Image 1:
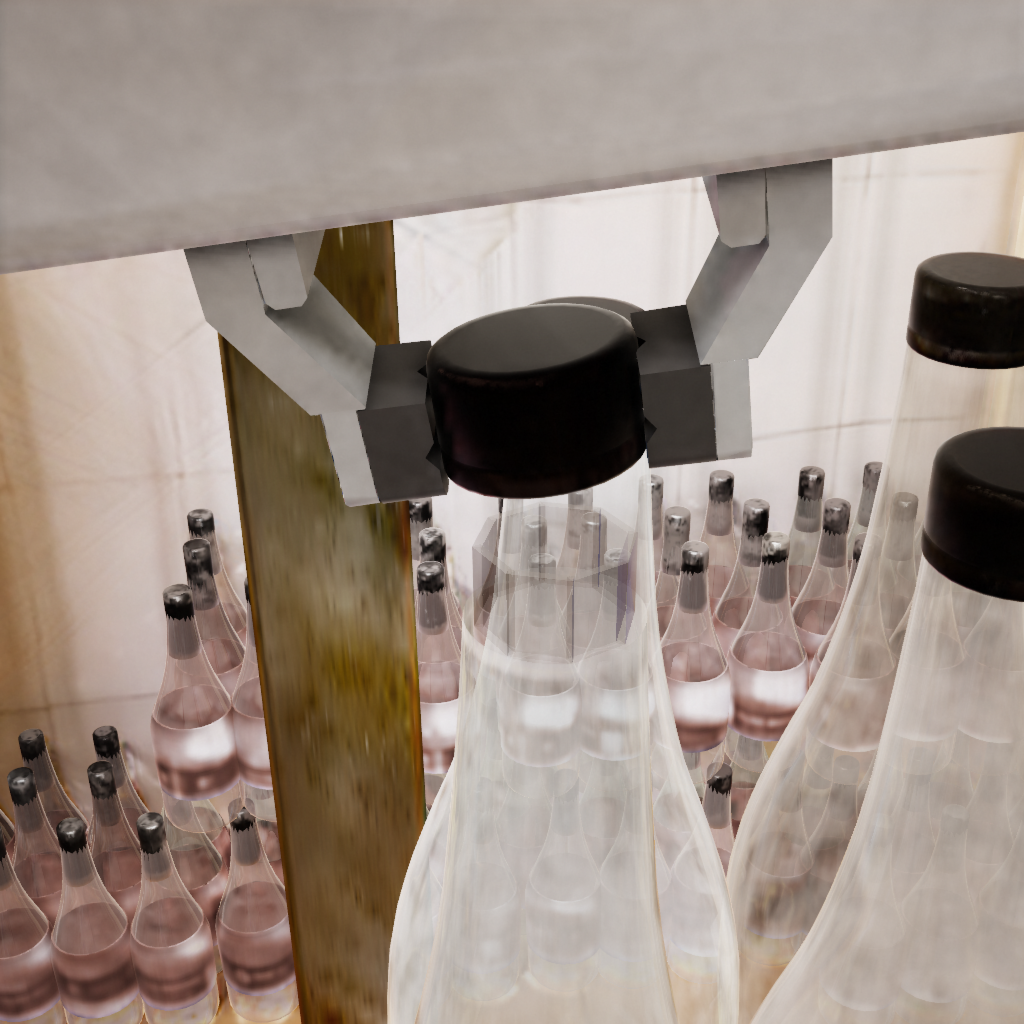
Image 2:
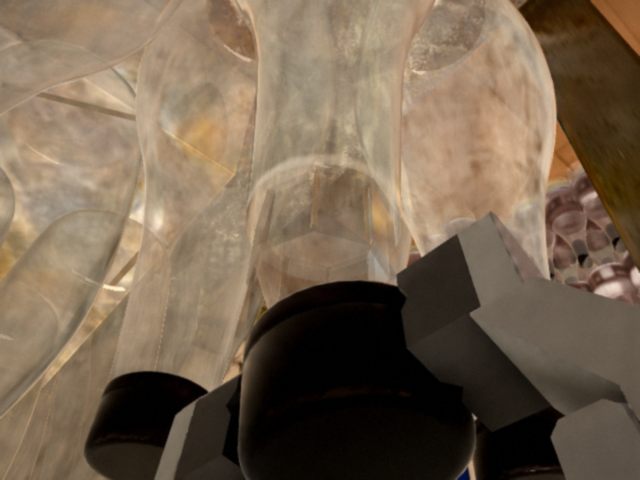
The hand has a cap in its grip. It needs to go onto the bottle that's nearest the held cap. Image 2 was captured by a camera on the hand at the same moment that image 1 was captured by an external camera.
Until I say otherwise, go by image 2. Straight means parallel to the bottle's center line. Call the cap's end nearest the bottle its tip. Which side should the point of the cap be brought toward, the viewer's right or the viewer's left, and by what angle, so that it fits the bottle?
The viewer's right, 5°
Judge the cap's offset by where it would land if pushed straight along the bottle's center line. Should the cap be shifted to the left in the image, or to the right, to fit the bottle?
It should be shifted to the left.
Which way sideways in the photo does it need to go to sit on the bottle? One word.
left
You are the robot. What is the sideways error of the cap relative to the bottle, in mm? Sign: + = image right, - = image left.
+4.1 mm
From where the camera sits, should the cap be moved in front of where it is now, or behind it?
in front
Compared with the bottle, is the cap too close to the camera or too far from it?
Too far
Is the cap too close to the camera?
No.
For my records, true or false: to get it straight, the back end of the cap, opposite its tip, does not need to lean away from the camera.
False
